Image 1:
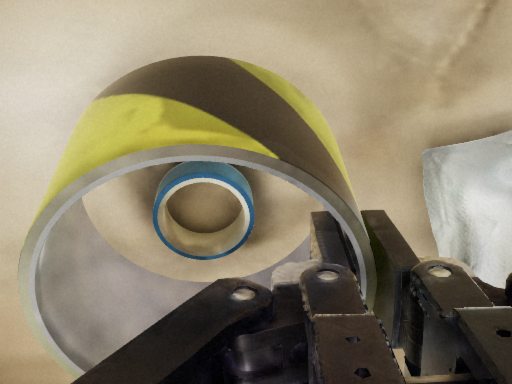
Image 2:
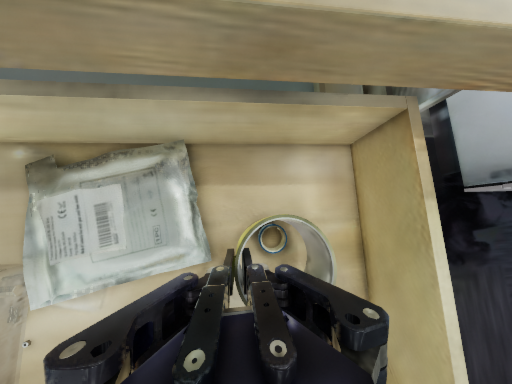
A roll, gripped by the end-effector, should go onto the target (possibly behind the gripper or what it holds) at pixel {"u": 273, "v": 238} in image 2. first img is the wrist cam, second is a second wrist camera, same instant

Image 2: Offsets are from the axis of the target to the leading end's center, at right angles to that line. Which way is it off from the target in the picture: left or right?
Left
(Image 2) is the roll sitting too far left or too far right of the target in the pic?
too far left
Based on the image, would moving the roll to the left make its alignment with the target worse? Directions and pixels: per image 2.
Yes
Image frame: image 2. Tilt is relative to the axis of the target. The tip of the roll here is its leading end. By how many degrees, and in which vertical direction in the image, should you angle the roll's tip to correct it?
4° up
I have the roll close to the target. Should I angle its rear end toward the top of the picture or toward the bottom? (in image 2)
Bottom
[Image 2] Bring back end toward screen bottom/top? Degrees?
Toward screen bottom, 4°
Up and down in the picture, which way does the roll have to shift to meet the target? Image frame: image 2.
Up
